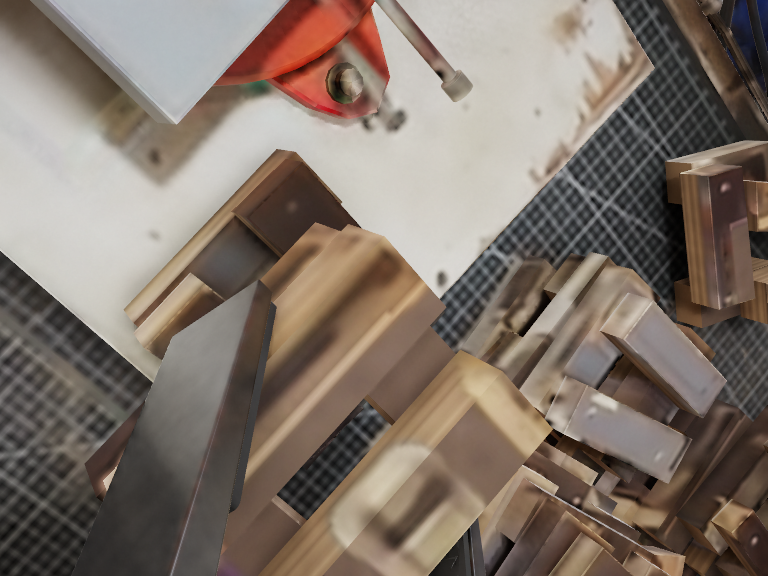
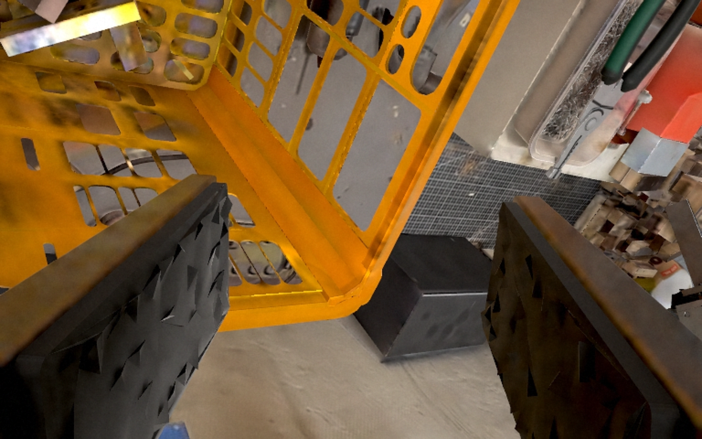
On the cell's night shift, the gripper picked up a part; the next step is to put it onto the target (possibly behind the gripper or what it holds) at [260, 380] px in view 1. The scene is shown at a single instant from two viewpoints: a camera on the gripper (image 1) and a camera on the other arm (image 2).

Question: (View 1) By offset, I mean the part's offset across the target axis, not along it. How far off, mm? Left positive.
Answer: 2 mm
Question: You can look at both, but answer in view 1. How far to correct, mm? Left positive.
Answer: -2 mm
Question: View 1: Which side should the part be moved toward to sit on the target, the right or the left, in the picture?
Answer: right
